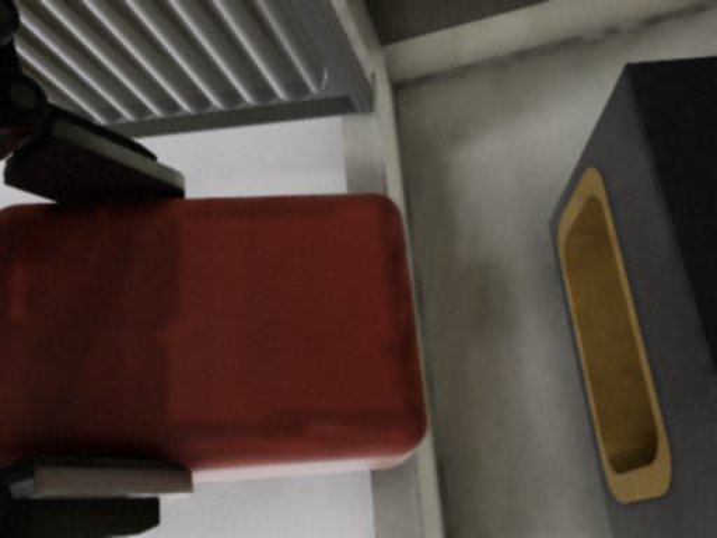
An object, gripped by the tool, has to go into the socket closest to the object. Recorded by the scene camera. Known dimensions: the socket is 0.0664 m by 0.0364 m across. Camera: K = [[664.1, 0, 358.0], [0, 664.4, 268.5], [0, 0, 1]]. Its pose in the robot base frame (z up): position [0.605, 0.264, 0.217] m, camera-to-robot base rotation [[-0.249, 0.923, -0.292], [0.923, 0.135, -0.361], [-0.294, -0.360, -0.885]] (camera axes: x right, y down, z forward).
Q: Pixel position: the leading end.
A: (409, 327)
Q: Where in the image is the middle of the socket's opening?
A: (603, 333)
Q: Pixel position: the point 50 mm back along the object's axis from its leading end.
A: (206, 338)
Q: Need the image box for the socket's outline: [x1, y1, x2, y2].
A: [560, 181, 664, 478]
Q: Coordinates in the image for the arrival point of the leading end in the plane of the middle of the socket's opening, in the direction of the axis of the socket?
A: (602, 312)
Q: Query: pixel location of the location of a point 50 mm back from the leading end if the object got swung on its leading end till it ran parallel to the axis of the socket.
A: (211, 343)
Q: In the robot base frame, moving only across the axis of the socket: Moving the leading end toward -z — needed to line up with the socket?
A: yes
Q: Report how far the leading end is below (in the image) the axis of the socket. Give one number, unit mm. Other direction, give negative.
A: -5.3
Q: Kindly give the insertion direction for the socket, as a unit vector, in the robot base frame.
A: [-0.32, 0.91, -0.26]
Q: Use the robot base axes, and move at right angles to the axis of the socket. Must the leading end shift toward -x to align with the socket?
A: no
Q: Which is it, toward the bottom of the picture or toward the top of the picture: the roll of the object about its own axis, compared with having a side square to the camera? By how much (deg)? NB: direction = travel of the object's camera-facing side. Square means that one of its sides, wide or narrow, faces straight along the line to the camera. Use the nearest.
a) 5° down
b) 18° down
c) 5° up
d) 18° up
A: d
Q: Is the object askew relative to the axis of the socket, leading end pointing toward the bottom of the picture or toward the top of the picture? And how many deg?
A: down, 1°
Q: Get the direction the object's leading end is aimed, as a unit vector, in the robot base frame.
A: [-0.32, 0.87, -0.37]
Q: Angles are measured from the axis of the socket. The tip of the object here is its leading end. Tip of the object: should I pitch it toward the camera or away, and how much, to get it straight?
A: Toward, 6°
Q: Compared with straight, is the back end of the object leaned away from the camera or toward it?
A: Toward the camera
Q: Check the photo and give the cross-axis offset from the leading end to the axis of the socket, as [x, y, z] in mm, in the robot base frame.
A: [4.7, 0.9, -2.6]
